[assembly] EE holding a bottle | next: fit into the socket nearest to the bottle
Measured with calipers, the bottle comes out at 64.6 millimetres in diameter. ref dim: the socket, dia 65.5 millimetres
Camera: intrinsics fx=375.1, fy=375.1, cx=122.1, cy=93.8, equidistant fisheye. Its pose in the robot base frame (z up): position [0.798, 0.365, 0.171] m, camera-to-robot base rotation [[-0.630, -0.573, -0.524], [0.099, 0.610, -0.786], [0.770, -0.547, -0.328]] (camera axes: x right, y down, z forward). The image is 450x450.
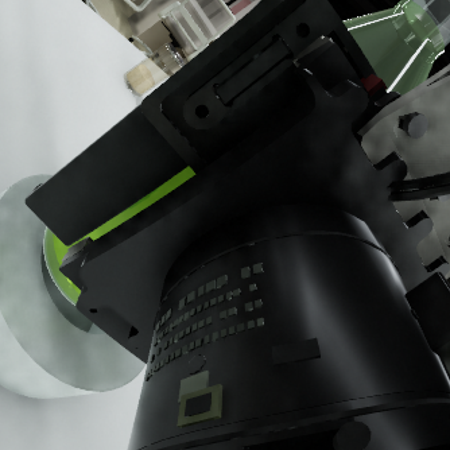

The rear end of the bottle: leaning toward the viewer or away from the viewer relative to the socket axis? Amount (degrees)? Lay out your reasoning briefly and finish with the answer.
If it were straight, the bottle would be seen about 53° from end-on
It's seen about 51° from end-on
Its rear end leans 53 - 51 = 2° toward the viewer, so its leading end points away from the viewer
So: 2° toward
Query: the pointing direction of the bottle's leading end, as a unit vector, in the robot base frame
[-0.07, 0.03, -1.00]
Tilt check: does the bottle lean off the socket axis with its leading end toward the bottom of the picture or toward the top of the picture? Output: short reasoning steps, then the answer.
Leading end at [86, 263]
50 mm back along its center line: [159, 222]
If it were straight, that would be at [163, 227]
The difference has a component of 6.1 px toward the top of the picture
At about 2.09 px/mm, that's 6.1 / 2.09 = 2.9 mm
Its rear end leans asin(2.9 / 50) = 3° that way, so its leading end points toward the bottom of the picture
So: down
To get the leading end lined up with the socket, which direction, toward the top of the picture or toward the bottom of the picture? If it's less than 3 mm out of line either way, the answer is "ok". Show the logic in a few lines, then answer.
Leading end at [86, 263], socket at [87, 276]
Gap along the axis ≈ 3.9 mm
Pushed straight in, it lands at [81, 266]
Its miss has a component of 12.3 px toward the top of the picture
Scale that way ≈ 1.82 px/mm
Offset = 12.3 / 1.82 = 6.8 mm
So: down
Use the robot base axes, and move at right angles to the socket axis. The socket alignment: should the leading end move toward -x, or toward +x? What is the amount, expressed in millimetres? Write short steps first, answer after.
Move toward the bottom of the picture ≈ 6.7 mm, along [-0.54, 0.84, 0.00]
Move away from the viewer ≈ 0.8 mm, along [-0.84, -0.54, 0.00]
x: 6.7 × -0.54 + 0.8 × -0.84 = -4.3 mm
So: 4.3 mm -x
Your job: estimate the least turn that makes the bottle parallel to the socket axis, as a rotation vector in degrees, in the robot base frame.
[-2, -4, 0]
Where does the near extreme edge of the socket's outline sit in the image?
[48, 293]
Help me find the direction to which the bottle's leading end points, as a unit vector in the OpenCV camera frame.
[-0.72, 0.60, 0.34]
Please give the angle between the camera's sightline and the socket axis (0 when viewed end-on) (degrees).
52
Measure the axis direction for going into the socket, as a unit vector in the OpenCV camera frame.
[-0.77, 0.55, 0.33]
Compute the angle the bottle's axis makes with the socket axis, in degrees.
4
